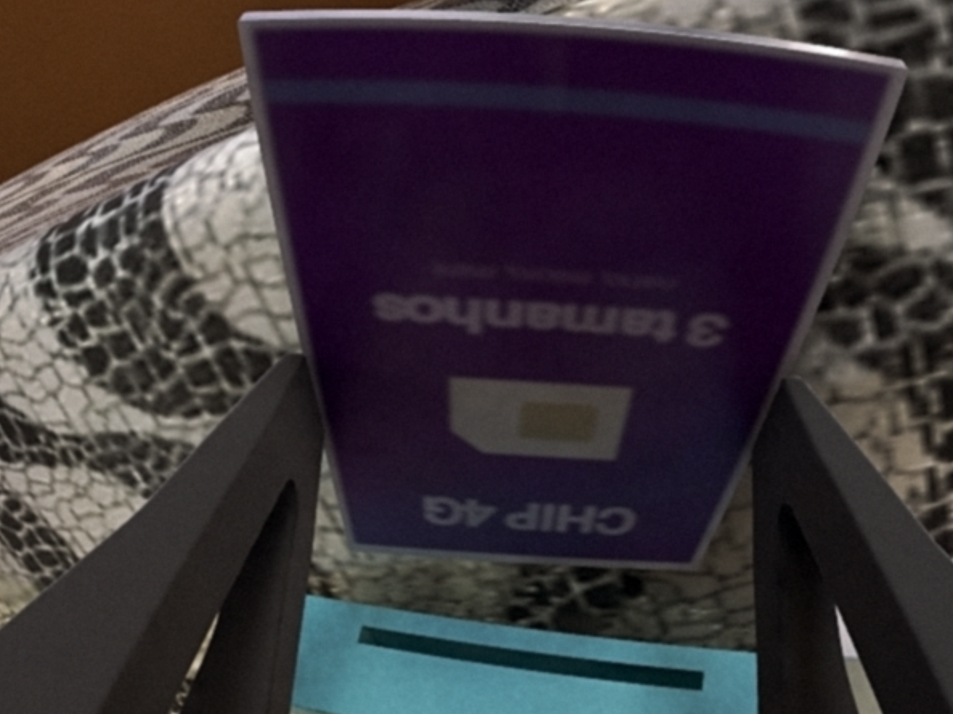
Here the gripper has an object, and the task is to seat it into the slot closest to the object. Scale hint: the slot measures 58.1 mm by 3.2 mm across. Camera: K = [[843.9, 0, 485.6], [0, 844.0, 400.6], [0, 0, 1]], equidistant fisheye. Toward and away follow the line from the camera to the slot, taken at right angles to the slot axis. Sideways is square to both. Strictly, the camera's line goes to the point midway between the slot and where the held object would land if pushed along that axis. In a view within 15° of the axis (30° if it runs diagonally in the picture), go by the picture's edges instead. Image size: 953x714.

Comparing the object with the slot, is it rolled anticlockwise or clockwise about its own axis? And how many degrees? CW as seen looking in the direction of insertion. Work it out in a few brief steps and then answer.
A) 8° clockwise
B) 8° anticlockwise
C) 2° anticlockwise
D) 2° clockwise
Across its leading end, its midline runs from [351, 546] to [695, 566]
Matched to the slot, that would run from [356, 524] to [694, 588]
So it's rolled about 8° anticlockwise
Answer: B

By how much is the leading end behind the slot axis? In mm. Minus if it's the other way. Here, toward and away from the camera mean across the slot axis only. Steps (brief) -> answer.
Leading end at [523, 558], slot at [524, 660]
Gap along the axis ≈ 6.4 mm
Pushed straight in, it lands at [529, 571]
Its miss has a component of 76.7 px away from the viewer
Scale that way ≈ 5.66 px/mm
Offset = 76.7 / 5.66 = 13.6 mm
Answer: 13.6

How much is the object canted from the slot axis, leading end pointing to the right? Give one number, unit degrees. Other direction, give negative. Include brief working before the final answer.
Leading end at [523, 558]
50 mm back along its center line: [547, 355]
If it were straight, that would be at [455, 399]
The difference has a component of 103.6 px to the right
At about 8.87 px/mm, that's 103.6 / 8.87 = 11.7 mm
Its rear end leans asin(11.7 / 50) = 14° that way, so its leading end points to the left
Answer: -14

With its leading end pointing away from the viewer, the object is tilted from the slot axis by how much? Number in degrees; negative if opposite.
-1

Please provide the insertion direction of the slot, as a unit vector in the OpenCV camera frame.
[0.19, 0.51, 0.84]

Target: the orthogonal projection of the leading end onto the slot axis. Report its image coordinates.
[518, 650]
